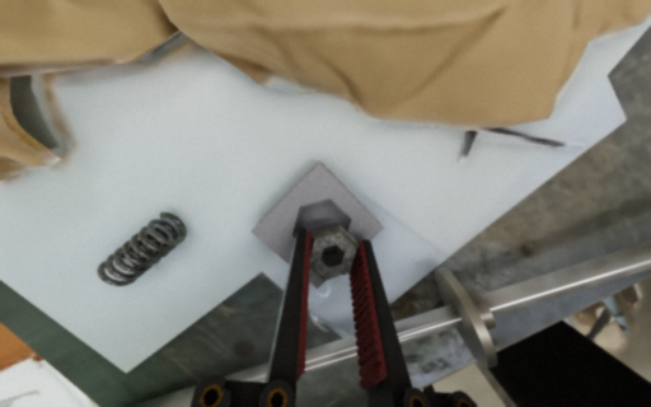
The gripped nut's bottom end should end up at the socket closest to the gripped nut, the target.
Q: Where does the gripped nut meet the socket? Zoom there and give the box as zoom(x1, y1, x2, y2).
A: zoom(270, 170, 410, 310)
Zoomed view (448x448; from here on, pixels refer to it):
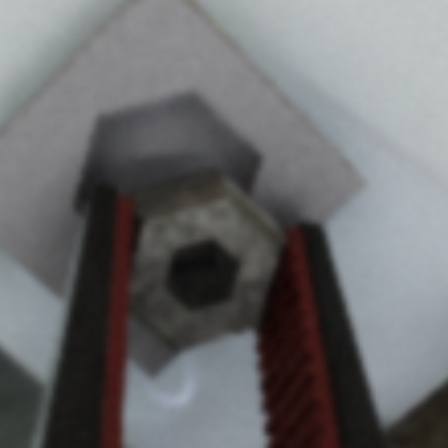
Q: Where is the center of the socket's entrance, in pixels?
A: (167, 182)
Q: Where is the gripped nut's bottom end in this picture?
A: (189, 243)
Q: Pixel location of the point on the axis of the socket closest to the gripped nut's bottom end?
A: (167, 188)
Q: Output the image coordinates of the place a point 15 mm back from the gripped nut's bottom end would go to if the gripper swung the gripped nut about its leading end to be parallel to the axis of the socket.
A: (194, 277)
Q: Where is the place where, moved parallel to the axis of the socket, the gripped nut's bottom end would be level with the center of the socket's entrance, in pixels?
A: (188, 237)
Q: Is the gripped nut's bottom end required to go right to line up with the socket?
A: No
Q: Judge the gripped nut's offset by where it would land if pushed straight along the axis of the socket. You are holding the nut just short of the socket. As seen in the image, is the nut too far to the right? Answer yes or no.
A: Yes
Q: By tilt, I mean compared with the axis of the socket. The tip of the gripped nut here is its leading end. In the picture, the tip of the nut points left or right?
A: left
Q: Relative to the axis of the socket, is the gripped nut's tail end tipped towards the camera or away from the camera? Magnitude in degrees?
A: Towards, 2°
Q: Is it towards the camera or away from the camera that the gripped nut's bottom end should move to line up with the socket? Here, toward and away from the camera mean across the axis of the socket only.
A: Towards
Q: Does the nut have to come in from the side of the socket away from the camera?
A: Yes
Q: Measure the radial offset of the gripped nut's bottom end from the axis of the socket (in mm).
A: 12.8 mm
